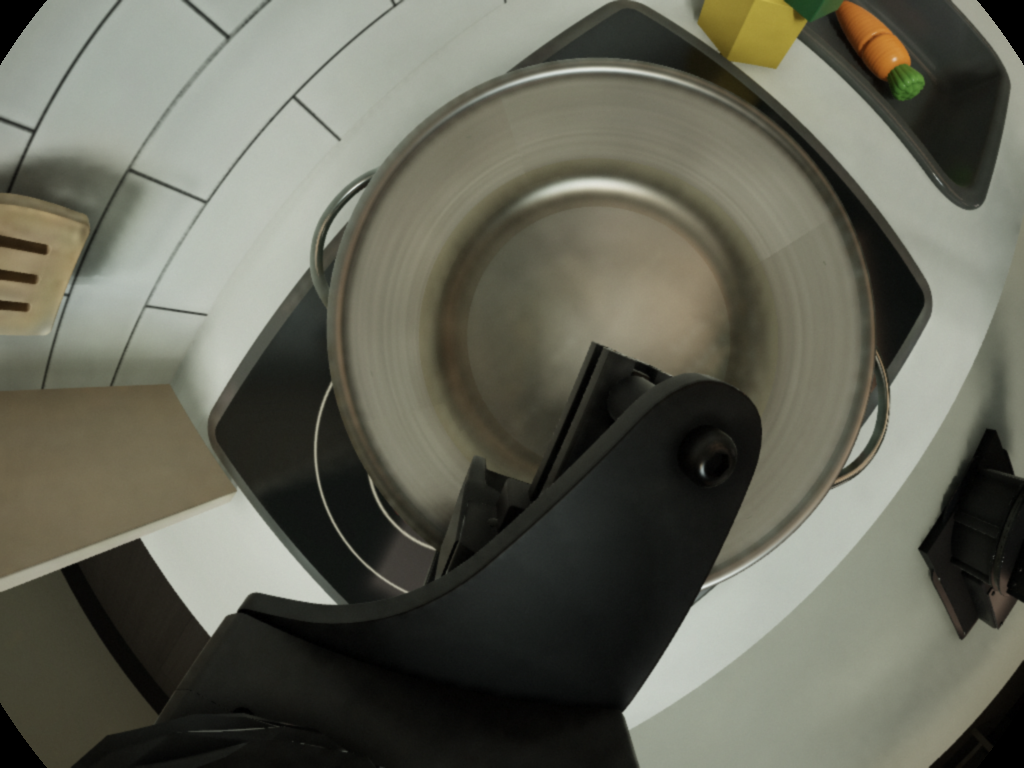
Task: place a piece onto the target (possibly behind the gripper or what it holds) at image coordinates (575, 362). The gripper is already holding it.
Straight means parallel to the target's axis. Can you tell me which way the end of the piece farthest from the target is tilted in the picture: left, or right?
Left
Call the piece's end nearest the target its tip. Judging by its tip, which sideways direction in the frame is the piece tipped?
Right
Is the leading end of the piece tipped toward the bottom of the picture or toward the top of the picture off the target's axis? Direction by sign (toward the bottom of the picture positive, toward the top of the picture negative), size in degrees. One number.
1
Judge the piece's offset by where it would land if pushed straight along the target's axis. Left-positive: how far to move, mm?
7.8 mm
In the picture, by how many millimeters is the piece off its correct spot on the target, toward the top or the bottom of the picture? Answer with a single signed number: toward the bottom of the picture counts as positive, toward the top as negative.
-8.7 mm
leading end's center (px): (600, 334)
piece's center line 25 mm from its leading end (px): (606, 324)
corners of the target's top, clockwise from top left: (627, 4), (928, 299), (490, 723), (210, 433)
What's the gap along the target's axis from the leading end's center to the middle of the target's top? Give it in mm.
Can't tell exactly from nearly end-on: probably 0 to 9 mm. A side view would settle it.
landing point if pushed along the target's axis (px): (599, 335)
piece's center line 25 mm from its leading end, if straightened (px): (609, 326)
